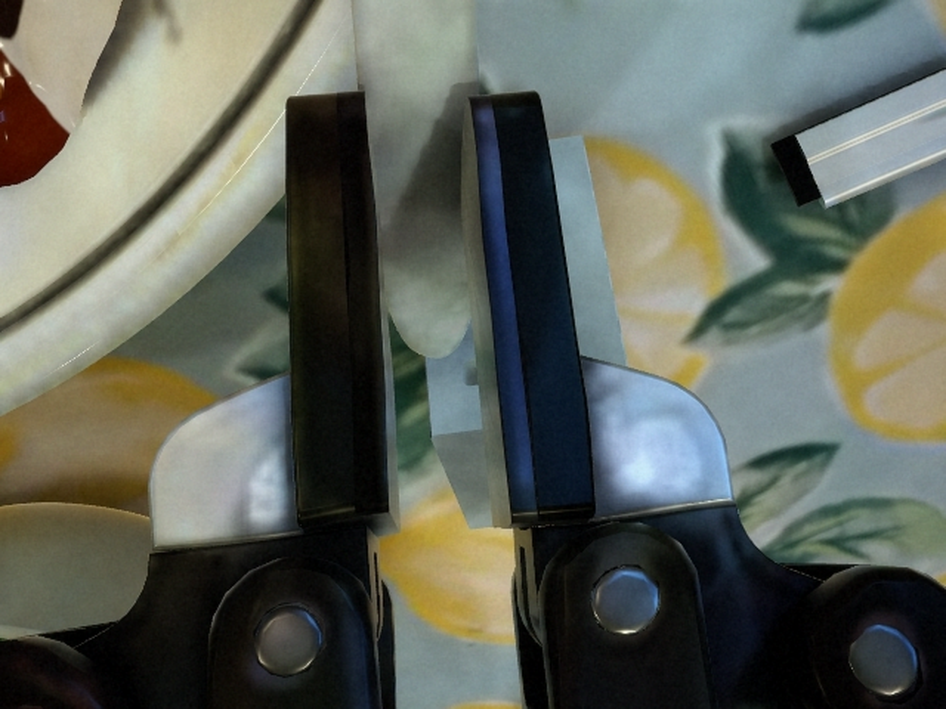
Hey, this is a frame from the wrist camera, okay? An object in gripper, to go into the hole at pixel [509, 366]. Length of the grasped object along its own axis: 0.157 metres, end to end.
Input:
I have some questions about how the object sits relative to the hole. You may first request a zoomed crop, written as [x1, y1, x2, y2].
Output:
[250, 140, 570, 460]
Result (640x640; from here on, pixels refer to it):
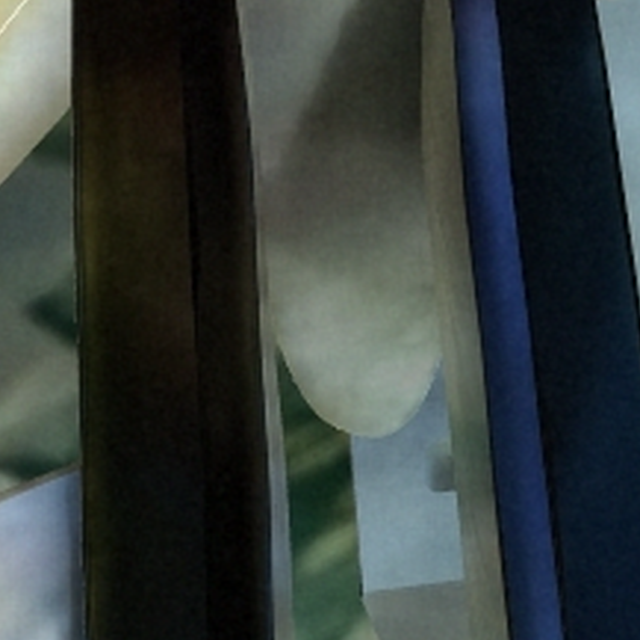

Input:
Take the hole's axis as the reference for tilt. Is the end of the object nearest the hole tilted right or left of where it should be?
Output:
left

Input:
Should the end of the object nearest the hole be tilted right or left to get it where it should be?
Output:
right
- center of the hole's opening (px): (518, 452)
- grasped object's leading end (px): (378, 429)
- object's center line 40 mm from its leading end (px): (343, 89)
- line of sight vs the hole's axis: 26°
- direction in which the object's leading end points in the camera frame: [0.01, 0.45, 0.89]

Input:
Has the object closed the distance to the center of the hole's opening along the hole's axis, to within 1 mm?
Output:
no
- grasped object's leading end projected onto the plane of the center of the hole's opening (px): (390, 467)
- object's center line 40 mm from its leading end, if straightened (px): (272, 98)
